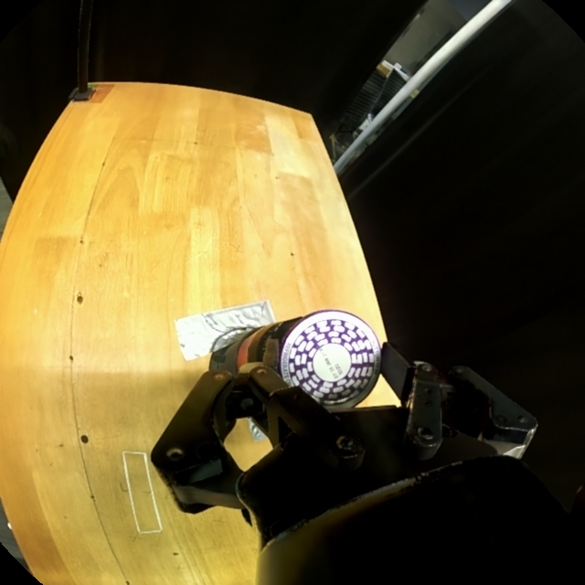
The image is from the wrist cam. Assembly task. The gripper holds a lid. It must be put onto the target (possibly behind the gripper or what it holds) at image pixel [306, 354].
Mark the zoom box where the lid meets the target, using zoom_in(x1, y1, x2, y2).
zoom_in(220, 280, 380, 440)
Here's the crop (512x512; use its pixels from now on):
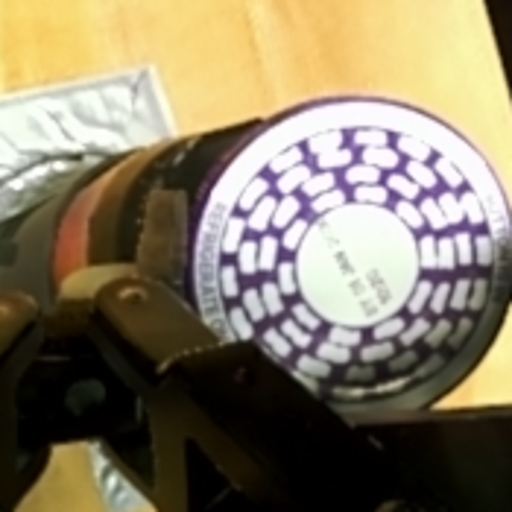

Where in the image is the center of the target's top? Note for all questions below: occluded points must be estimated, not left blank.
[274, 240]

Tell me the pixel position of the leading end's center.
[350, 261]

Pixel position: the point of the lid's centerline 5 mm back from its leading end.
[355, 264]

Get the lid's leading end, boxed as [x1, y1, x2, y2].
[182, 95, 507, 422]

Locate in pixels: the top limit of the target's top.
[240, 118]

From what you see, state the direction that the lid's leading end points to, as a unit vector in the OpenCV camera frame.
[-0.06, 0.15, 0.99]

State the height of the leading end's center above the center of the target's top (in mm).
32 mm

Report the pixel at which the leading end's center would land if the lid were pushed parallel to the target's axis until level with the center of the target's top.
[274, 281]

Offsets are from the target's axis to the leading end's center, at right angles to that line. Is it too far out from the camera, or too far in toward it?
Too far in toward the camera, 3 mm.

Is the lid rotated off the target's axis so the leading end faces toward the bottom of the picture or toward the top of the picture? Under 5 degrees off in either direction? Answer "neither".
up

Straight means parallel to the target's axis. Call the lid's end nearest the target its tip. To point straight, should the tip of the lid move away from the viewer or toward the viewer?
toward

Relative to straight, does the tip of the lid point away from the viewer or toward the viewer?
away

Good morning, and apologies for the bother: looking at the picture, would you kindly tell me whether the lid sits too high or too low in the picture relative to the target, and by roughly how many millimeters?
Too low, by 9 mm

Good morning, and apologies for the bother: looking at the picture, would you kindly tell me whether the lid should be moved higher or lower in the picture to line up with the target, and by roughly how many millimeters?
Higher, by 9 mm
